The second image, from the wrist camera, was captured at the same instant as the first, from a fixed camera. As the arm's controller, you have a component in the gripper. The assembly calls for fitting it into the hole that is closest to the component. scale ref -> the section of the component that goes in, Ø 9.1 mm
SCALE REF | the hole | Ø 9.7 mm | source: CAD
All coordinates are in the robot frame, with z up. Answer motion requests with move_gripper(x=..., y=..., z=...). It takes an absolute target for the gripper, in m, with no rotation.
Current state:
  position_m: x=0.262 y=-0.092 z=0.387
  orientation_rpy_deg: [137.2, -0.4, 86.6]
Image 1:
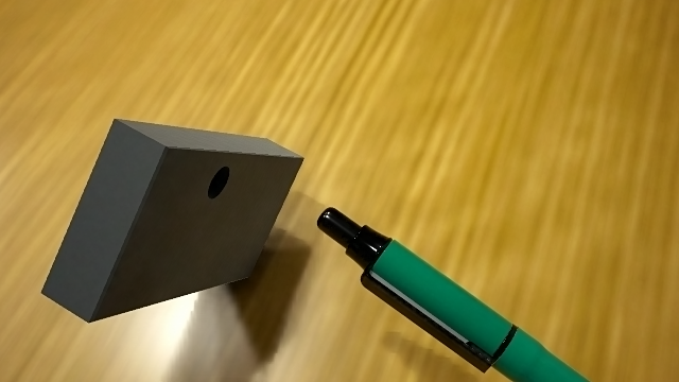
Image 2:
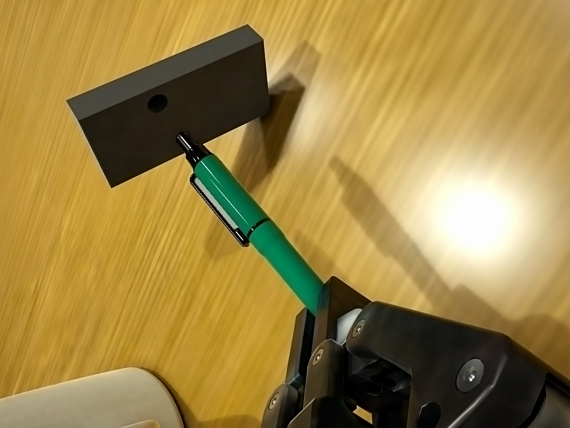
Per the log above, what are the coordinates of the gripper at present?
x=0.262 y=-0.092 z=0.387

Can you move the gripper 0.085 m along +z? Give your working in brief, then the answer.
Now at x=0.262 y=-0.092 z=0.387
Move by x=0.000 y=0.000 z=0.085
x: 0.262 + 0.000 = 0.262
y: -0.092 + 0.000 = -0.092
z: 0.387 + 0.085 = 0.472
Answer: move_gripper(x=0.262, y=-0.092, z=0.472)
